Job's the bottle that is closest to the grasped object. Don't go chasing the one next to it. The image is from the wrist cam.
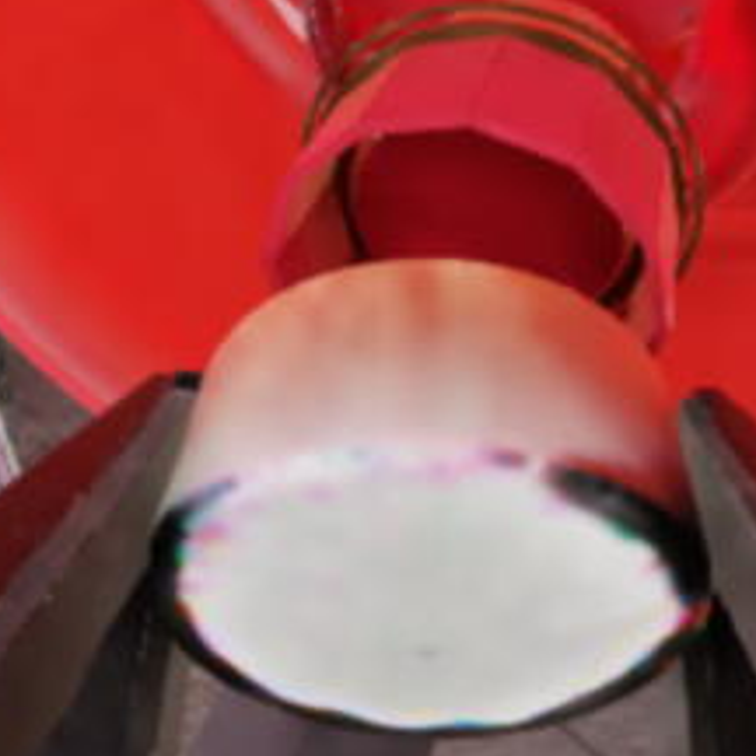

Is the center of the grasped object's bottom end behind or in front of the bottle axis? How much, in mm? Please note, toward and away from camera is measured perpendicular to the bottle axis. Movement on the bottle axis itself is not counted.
12 mm behind
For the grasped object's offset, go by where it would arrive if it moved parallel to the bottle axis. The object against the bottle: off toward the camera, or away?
away
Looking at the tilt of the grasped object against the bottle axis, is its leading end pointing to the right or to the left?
left
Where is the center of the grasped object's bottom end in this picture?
(434, 436)
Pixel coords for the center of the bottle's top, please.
(458, 300)
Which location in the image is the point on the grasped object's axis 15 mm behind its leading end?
(428, 559)
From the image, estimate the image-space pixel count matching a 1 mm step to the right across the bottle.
10.5
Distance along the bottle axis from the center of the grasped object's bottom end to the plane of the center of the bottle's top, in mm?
7 mm
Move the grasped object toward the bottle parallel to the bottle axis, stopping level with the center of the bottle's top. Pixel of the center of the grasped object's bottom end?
(449, 393)
